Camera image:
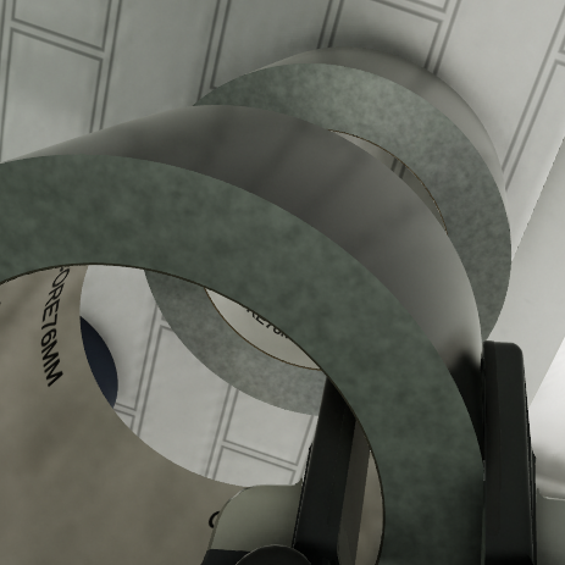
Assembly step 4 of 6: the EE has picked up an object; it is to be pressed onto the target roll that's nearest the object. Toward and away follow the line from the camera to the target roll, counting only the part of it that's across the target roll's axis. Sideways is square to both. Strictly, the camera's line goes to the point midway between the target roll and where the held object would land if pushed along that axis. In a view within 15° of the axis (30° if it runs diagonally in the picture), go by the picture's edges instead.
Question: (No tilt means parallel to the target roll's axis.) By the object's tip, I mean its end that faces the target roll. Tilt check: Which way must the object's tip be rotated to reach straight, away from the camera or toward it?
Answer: The tip must be rotated 2° toward the camera.

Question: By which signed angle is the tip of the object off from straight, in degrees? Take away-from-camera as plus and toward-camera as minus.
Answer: +2°

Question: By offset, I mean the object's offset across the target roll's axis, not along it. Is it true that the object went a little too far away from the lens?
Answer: Yes

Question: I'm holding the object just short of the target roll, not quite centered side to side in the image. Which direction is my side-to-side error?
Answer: Leftward.

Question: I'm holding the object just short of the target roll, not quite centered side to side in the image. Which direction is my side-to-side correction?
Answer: Rightward.
